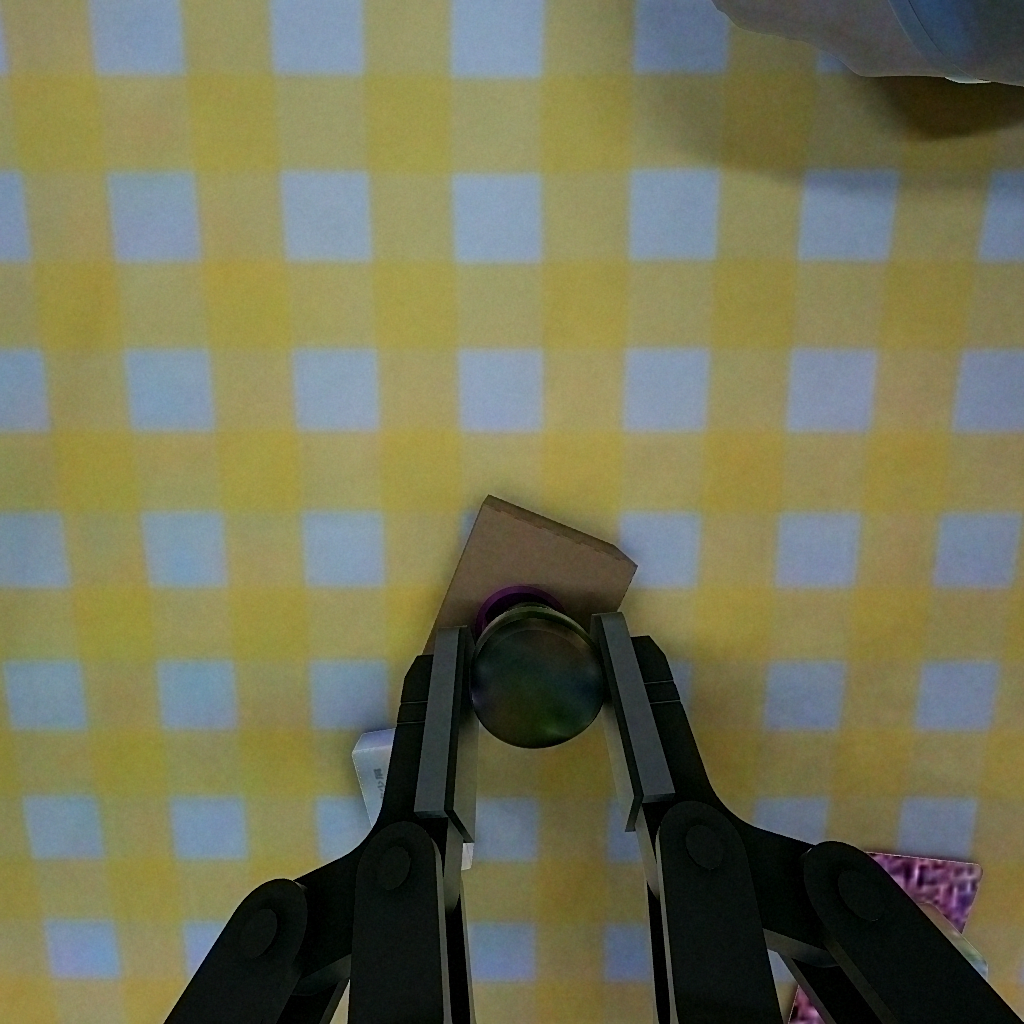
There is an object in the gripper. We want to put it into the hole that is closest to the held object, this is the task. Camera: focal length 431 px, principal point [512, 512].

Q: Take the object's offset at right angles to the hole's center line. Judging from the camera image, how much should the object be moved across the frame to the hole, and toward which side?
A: 2.4 mm toward the left

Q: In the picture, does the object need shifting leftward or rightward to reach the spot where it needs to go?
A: It needs shifting leftward.

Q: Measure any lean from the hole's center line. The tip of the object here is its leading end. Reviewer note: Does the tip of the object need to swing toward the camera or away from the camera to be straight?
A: The tip needs to swing 4.0° toward the camera.

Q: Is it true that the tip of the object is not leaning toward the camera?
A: Yes

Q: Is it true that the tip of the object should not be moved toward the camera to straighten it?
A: No
